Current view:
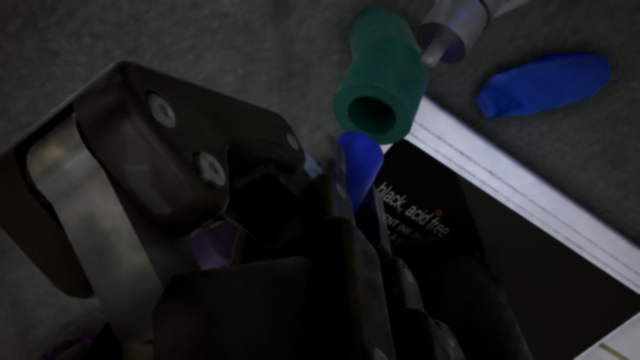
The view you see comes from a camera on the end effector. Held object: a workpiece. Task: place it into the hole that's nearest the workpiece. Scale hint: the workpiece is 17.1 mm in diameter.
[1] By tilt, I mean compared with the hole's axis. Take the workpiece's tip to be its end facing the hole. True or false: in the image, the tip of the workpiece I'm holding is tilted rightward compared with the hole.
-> True
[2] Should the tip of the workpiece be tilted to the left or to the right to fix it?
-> The tip should be tilted to the left.
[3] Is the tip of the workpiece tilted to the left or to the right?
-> The tip is tilted to the right.
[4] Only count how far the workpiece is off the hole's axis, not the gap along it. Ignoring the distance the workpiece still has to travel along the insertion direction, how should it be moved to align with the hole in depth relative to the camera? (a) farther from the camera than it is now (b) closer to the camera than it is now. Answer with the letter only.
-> a
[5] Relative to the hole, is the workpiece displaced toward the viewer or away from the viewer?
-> Toward the viewer
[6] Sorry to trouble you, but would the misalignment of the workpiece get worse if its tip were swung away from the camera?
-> Yes
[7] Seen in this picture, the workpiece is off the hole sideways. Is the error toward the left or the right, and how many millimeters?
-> Toward the right, 0.8 mm
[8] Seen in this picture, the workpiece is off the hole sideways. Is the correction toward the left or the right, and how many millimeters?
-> Toward the left, 0.8 mm
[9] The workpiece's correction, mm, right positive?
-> -0.8 mm
